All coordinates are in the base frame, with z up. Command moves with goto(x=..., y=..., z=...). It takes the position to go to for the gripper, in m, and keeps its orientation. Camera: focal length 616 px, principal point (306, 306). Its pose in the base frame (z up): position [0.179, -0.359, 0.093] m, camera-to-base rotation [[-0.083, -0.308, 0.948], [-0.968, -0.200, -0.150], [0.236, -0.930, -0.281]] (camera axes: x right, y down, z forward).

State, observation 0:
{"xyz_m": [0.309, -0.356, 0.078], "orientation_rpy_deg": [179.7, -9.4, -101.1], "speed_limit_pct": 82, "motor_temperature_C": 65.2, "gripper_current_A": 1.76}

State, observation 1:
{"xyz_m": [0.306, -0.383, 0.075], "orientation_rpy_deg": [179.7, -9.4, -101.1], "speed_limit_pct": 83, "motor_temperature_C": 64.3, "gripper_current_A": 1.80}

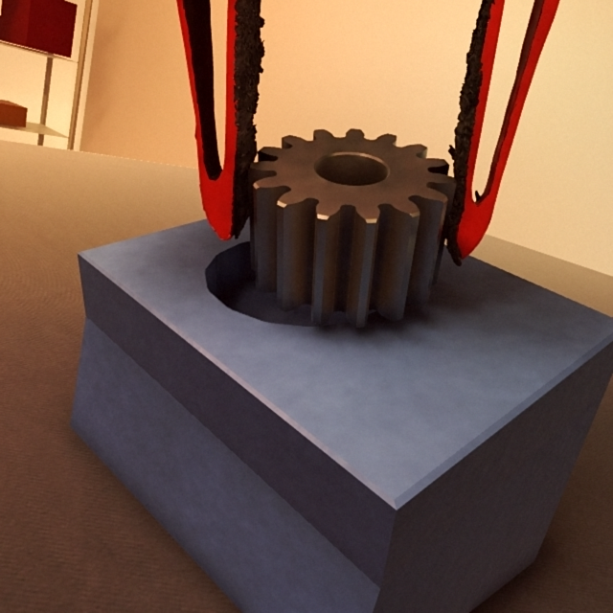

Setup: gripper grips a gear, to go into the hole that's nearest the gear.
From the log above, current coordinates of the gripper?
[0.306, -0.383, 0.075]
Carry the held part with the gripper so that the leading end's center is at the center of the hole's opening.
goto(x=0.311, y=-0.374, z=0.070)
